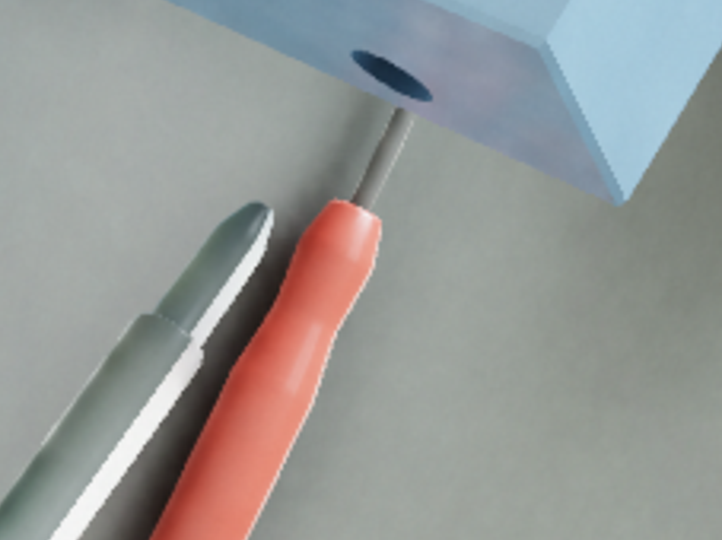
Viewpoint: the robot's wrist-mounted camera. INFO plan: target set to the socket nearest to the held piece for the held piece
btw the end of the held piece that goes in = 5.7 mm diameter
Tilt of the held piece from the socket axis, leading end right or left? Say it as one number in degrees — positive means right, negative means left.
4

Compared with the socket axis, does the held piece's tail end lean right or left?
Left

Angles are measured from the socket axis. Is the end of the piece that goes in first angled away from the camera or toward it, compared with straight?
away

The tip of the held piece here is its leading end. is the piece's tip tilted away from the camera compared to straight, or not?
yes

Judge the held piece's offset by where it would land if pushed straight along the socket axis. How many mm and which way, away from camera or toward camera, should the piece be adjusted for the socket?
6.5 mm toward the camera.

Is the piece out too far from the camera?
Yes
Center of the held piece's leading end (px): (263, 207)
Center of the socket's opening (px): (391, 76)
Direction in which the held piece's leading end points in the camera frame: [0.56, -0.77, 0.31]

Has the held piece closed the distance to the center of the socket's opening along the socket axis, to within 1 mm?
No
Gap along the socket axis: 11.3 mm
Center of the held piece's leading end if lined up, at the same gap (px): (306, 215)
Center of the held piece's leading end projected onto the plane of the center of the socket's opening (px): (345, 73)
